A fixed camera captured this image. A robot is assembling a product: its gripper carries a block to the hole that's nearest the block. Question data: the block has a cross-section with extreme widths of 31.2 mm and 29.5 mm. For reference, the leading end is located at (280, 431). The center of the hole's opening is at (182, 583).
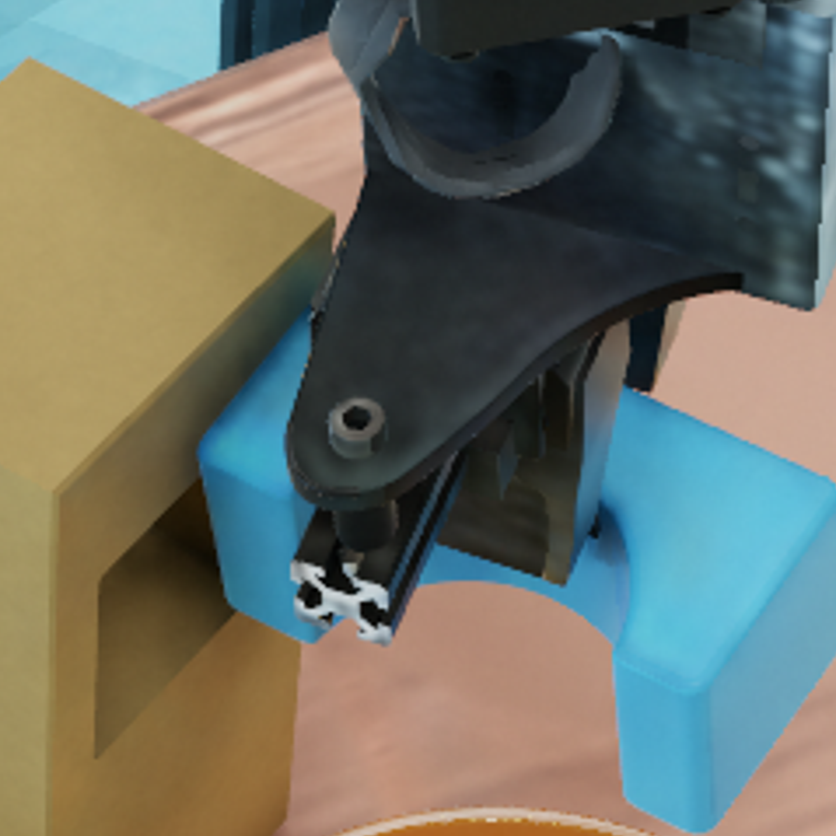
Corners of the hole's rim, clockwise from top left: (271, 402), (259, 588), (93, 763), (98, 579)
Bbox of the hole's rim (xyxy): [93, 402, 271, 763]
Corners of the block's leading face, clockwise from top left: (342, 256), (366, 415), (219, 602), (188, 448)
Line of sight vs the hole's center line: 68.7°
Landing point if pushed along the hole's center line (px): (263, 422)

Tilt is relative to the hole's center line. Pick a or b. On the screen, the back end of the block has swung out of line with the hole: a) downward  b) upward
b

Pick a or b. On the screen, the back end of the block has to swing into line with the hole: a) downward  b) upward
a

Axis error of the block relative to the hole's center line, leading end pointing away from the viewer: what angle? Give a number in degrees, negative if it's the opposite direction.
+2.8

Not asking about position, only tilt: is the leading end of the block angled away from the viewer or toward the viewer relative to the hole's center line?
Away

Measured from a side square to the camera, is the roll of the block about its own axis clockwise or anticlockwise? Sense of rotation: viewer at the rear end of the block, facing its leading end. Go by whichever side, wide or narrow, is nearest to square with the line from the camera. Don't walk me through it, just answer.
Clockwise

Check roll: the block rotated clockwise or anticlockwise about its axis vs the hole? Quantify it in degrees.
Anticlockwise, 10.4°

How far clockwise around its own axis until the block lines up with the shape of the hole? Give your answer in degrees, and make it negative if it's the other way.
+10.4
